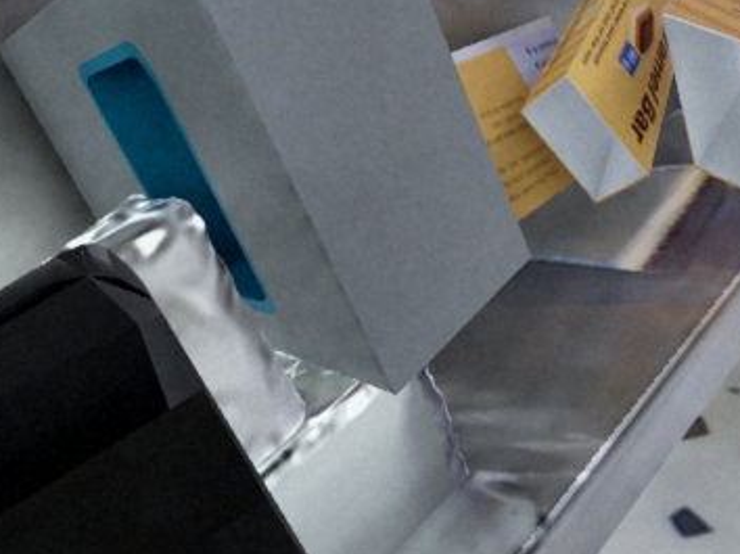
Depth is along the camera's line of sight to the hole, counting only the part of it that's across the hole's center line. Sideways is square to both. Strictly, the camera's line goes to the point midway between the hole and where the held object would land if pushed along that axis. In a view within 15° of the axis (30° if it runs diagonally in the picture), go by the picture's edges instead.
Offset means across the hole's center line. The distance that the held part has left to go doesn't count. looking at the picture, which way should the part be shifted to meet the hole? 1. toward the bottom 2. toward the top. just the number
2

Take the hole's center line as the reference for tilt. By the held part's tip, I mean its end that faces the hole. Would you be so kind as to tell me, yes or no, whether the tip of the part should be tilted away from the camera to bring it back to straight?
Yes

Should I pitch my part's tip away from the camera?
Yes.
